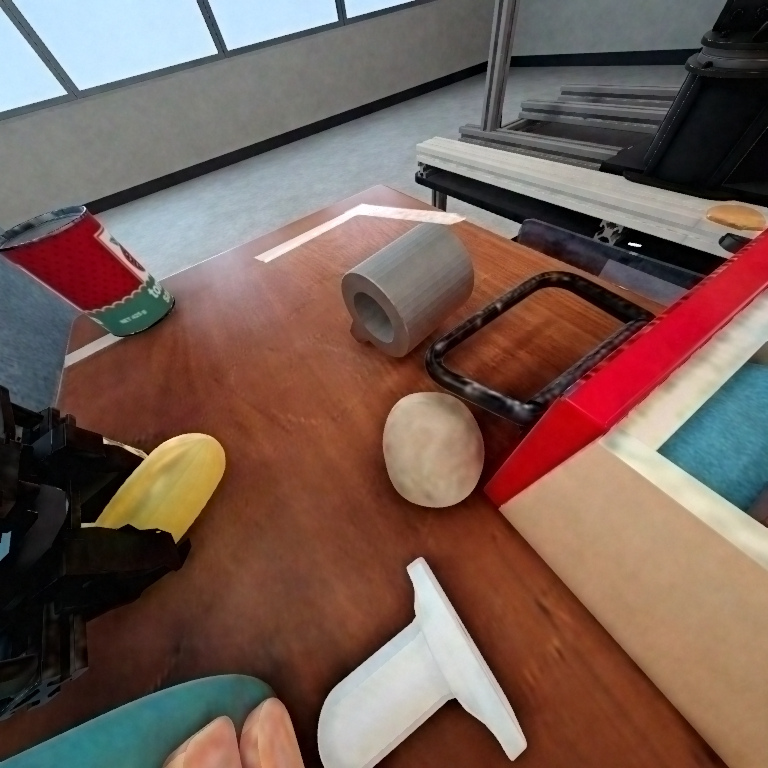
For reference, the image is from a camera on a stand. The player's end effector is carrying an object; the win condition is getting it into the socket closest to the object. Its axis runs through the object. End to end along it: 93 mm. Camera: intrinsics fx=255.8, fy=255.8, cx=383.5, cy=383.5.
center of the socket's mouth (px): (373, 318)
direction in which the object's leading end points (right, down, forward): [0.60, -0.80, -0.02]
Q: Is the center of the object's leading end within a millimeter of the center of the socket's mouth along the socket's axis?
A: no
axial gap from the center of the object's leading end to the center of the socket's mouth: 96.9 mm
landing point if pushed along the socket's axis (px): (371, 314)
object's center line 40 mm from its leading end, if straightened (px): (112, 511)
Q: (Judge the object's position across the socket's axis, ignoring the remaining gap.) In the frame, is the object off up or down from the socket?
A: up
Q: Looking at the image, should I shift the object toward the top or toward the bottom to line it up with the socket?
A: Shift it toward the bottom of the image.
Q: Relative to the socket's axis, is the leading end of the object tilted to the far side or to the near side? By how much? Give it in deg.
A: near side, 15.7°
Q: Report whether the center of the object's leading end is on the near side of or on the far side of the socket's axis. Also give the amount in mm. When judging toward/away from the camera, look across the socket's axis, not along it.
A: near side, 1.4 mm
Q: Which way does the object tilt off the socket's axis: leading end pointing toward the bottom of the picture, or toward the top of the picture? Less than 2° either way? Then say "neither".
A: up
